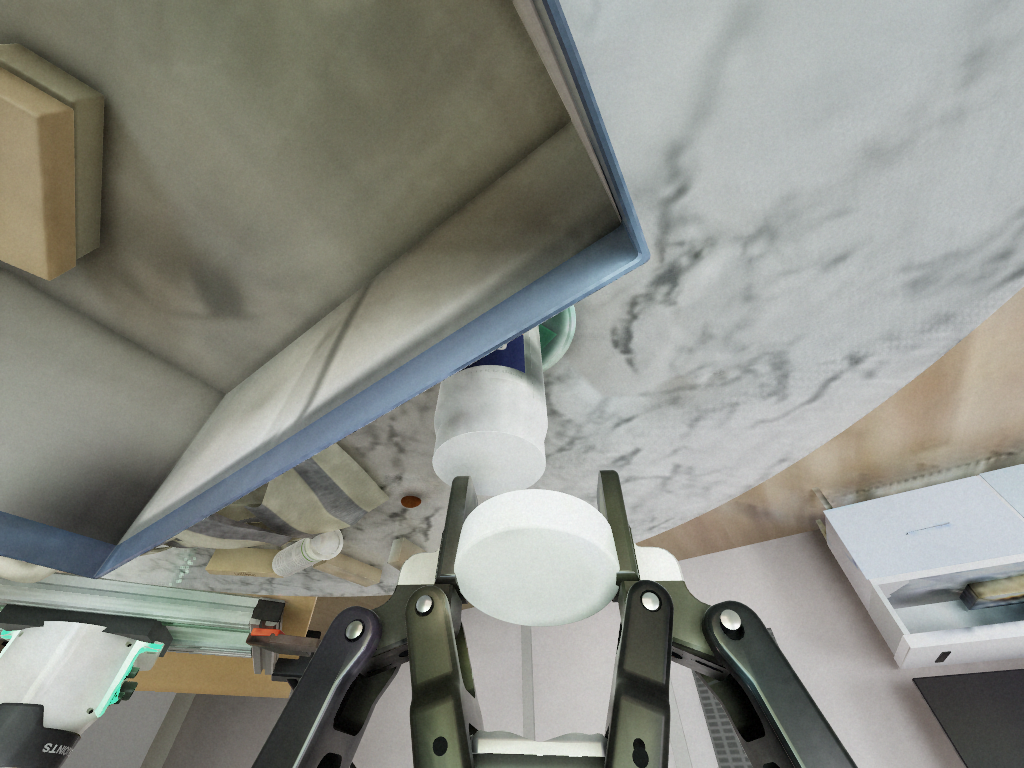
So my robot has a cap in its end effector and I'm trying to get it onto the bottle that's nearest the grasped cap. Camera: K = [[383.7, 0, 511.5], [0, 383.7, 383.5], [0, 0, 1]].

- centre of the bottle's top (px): x=489, y=466
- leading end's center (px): x=536, y=544
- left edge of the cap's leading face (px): x=460, y=540
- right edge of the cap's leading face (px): x=613, y=547
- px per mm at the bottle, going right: 2.6
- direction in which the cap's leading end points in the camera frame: [0.06, -0.50, 0.86]

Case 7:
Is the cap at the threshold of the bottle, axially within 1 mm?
no
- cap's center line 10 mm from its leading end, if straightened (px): x=537, y=576
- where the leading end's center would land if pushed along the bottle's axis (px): x=532, y=465

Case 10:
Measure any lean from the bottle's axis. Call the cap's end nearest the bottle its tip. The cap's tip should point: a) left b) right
a

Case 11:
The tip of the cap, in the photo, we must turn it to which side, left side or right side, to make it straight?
left

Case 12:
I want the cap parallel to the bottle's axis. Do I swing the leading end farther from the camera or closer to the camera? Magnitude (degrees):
14° closer

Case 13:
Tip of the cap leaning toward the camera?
No
